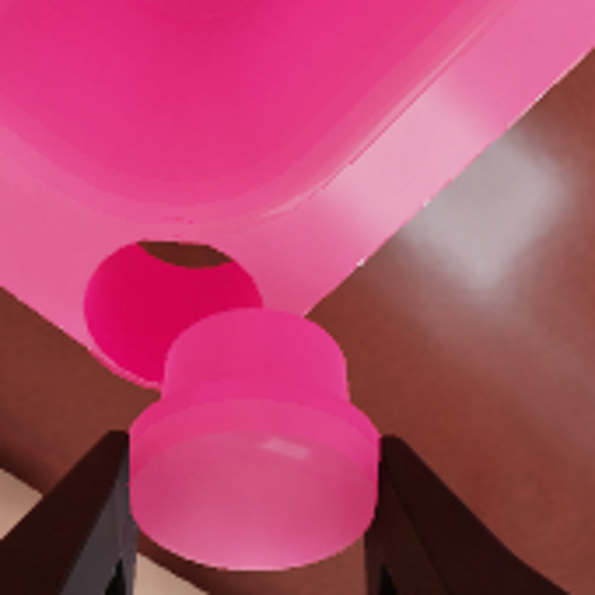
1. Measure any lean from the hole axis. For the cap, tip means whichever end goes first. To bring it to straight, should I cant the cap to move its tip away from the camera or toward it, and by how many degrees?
Tip away from the camera, 10.9°

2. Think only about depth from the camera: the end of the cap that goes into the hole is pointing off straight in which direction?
Toward the camera

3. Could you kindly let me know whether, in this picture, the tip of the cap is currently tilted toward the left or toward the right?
The tip is tilted toward the left.

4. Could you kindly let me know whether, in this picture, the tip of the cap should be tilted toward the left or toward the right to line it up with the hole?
The tip should be tilted toward the right.

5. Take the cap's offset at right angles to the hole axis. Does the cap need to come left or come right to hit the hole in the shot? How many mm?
Left, 11.1 mm
